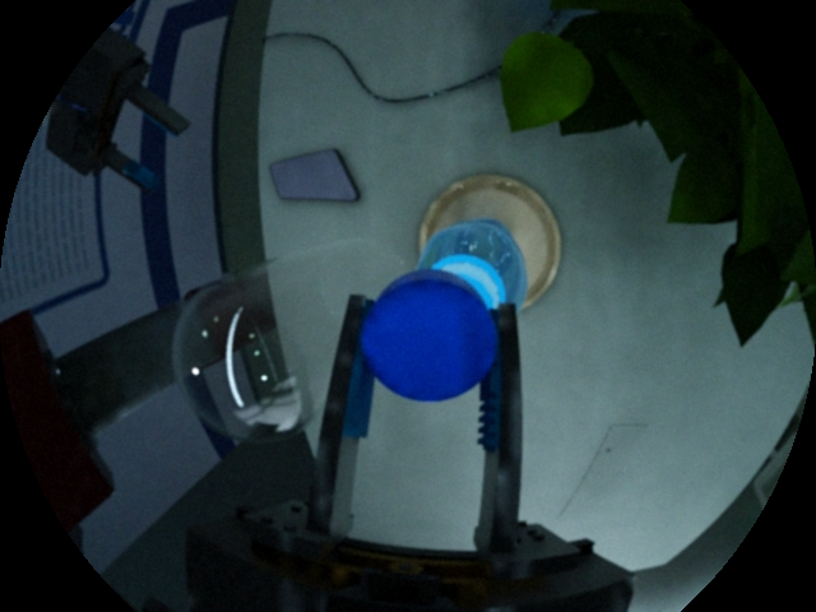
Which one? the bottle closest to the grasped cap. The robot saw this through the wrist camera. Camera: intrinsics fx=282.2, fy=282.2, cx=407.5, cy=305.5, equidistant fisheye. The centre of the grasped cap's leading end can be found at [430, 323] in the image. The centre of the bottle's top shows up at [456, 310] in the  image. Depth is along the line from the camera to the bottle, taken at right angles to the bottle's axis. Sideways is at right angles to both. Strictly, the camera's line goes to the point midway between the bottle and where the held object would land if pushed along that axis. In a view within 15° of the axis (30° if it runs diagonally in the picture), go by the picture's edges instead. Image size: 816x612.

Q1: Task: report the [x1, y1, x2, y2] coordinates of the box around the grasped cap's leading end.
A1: [375, 268, 486, 372]

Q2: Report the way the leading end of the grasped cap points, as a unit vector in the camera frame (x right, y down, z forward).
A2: [0.10, -0.31, 0.94]

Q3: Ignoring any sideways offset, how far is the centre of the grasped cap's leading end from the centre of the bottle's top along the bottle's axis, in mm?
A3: 20.8 mm

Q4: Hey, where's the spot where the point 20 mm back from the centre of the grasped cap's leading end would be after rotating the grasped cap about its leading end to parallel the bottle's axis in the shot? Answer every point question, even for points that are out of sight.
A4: [414, 349]

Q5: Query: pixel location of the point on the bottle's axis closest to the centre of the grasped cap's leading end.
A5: [446, 330]

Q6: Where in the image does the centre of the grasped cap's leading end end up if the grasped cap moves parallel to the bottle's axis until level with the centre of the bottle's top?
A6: [442, 305]

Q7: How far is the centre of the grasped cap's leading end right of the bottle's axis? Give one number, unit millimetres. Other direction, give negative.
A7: -6.2

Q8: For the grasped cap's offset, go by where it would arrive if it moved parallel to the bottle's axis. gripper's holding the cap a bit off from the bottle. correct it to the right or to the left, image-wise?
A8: to the right

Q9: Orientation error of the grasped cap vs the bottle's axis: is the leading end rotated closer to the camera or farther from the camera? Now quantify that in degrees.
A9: Farther, 7°

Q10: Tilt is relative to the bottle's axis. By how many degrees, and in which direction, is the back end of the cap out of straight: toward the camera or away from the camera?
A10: 7°, toward the camera

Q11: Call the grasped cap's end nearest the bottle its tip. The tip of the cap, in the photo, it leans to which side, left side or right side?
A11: left

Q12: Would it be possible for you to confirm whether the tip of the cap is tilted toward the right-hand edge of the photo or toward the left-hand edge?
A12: It is tilted toward the left-hand edge.
